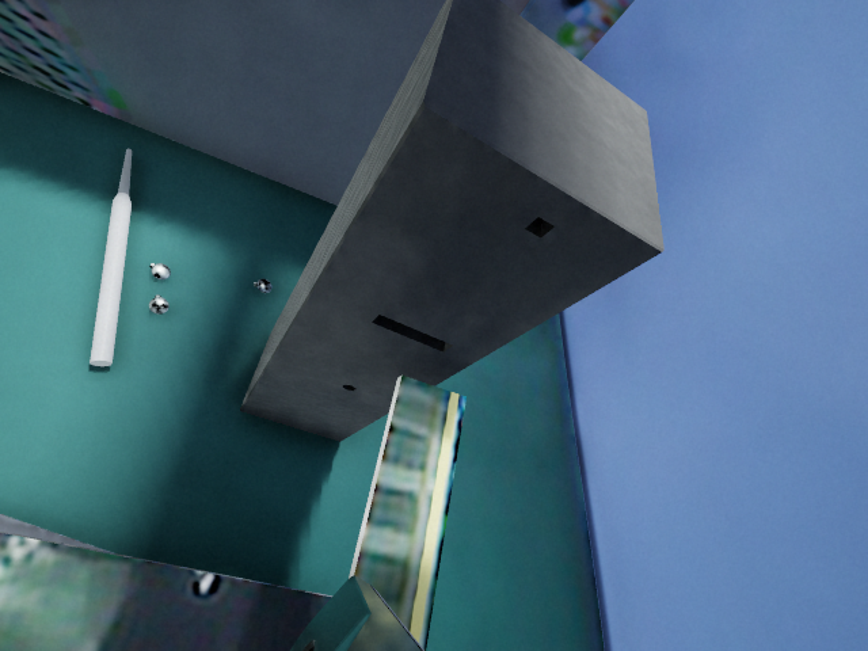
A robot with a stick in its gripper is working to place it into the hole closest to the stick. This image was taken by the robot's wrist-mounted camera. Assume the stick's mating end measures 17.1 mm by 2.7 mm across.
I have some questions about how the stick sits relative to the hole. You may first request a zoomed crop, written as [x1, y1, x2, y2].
[170, 251, 570, 651]
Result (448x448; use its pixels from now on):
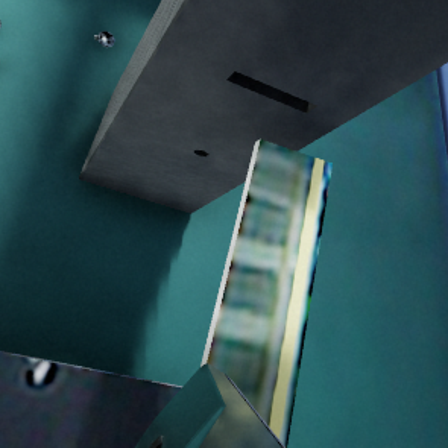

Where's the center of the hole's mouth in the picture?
x=272, y=93

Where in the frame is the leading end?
x=294, y=152

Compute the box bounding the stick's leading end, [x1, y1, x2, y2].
[255, 137, 332, 166]

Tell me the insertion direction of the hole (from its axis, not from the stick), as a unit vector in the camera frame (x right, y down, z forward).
[0.16, -0.84, 0.51]

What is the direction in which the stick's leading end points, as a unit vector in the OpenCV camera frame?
[0.18, -0.87, 0.47]

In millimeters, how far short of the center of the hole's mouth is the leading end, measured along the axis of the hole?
8.3 mm

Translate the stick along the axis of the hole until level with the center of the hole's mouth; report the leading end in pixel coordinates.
x=300, y=117

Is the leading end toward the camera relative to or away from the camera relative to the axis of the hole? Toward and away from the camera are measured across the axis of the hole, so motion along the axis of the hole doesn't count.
Away

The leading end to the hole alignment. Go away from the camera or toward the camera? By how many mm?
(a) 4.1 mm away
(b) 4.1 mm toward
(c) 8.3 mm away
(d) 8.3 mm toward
d

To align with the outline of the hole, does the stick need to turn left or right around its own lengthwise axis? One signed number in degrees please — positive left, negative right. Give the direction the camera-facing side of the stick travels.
-2

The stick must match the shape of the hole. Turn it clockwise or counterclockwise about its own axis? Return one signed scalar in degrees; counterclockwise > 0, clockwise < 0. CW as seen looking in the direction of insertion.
-2

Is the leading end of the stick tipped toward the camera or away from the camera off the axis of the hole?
Toward

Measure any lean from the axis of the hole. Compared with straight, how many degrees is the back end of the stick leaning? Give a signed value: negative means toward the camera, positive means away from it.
+3°

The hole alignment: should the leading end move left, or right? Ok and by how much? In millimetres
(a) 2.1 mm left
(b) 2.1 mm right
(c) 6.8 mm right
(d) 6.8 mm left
d

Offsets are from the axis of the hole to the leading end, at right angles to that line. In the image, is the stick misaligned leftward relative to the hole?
No

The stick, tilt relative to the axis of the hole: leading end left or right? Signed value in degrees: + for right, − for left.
+1
